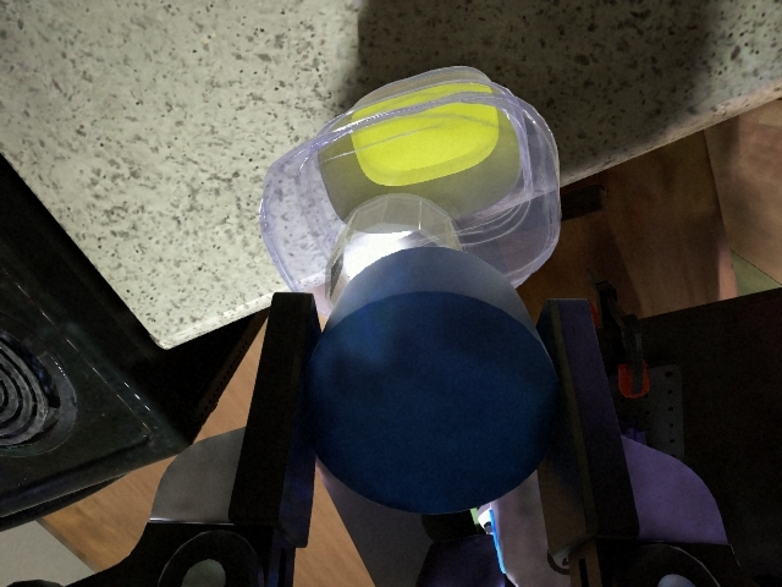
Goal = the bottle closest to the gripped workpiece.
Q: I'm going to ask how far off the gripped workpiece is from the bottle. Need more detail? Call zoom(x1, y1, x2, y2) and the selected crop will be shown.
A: zoom(230, 130, 630, 530)
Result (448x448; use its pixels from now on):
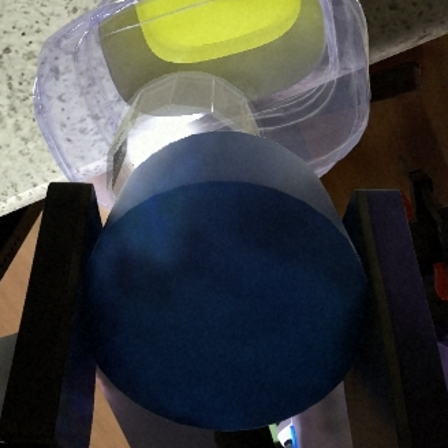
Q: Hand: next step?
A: Tilt the gripped workpiece's rear end 6.4° away from the camera, pivoting on its leading end. Move the gripped workpiece 8.5 mm left. Then slide it straight on.
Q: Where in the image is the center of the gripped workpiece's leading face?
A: (221, 237)
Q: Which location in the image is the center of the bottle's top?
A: (184, 179)
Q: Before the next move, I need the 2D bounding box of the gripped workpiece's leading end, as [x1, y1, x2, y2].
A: [112, 128, 334, 330]
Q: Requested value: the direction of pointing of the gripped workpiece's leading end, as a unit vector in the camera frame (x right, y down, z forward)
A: [0.06, -0.36, 0.93]
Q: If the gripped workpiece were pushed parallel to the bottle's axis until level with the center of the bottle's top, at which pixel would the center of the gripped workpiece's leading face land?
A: (221, 181)
